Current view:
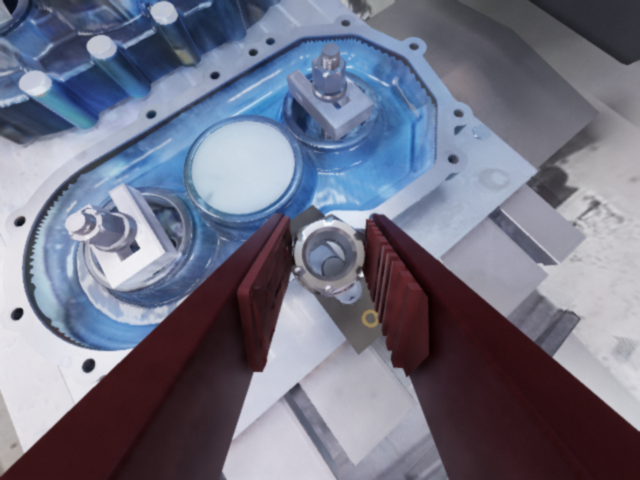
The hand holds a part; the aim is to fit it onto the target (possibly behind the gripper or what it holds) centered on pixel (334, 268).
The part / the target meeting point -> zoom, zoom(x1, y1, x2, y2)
zoom(270, 200, 380, 310)
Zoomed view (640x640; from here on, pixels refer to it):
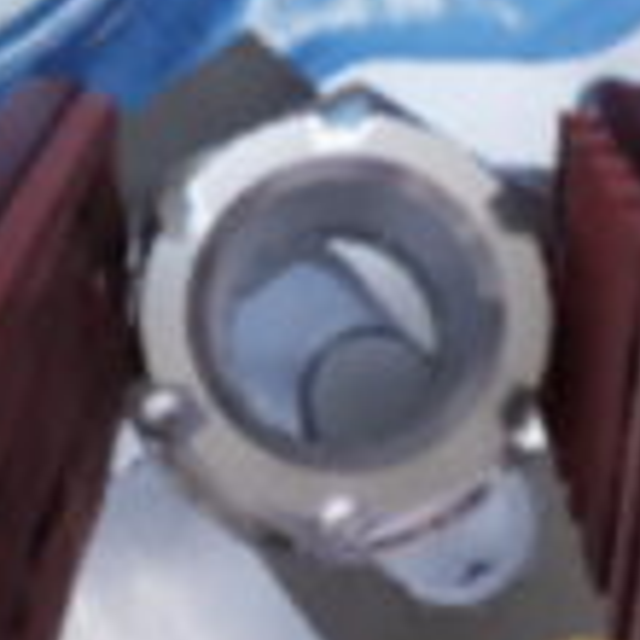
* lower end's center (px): (332, 341)
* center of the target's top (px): (374, 398)
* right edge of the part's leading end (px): (545, 341)
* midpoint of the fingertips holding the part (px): (338, 247)
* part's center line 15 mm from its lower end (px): (339, 325)
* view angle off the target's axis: 6°
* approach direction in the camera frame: [0.01, 0.22, 0.98]
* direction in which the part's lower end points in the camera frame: [0.01, 0.16, 0.99]
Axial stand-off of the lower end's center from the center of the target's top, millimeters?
Can't tell exactly when looking along the axis: roughly 21 to 33 mm. A look from the side would settle it.
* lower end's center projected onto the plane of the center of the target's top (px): (327, 377)
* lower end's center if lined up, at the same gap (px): (393, 369)
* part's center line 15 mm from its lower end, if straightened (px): (337, 310)
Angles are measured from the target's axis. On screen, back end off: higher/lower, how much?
Lower, 4°
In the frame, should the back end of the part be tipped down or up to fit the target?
up
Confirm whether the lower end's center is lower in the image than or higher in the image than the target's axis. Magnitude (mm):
2.1 mm higher
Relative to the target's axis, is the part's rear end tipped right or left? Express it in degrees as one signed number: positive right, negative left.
0
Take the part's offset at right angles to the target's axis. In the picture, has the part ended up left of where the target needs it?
Yes
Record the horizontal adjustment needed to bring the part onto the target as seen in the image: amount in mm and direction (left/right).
4.5 mm right
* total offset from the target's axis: 5.0 mm
